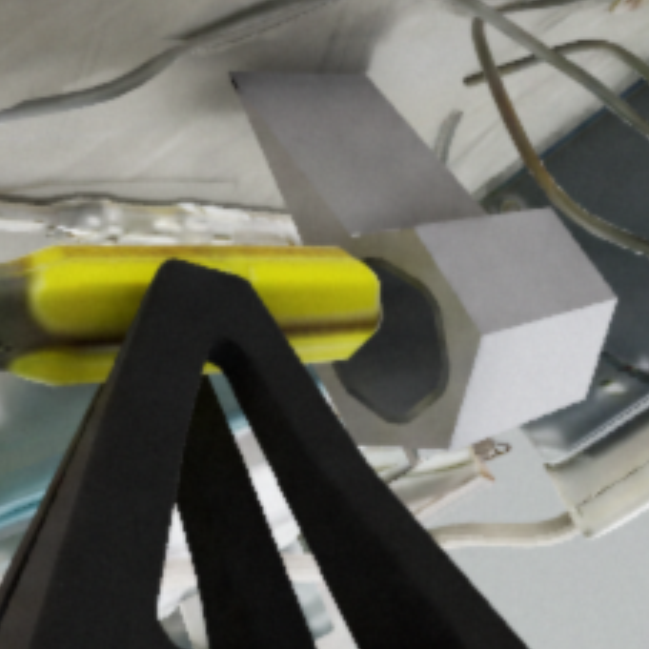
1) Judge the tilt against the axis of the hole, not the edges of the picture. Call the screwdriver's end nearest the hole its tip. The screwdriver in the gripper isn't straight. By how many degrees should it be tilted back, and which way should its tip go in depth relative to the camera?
4°, tip away from the camera
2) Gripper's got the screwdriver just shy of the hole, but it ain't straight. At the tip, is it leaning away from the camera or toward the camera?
Toward
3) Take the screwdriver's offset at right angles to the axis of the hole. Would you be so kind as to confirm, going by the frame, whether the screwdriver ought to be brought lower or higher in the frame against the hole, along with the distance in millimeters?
Lower, 6.9 mm
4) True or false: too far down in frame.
False
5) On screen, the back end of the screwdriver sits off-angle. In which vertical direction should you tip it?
Down
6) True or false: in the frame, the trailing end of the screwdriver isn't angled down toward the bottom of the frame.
True
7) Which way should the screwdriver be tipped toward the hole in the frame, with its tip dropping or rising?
rising
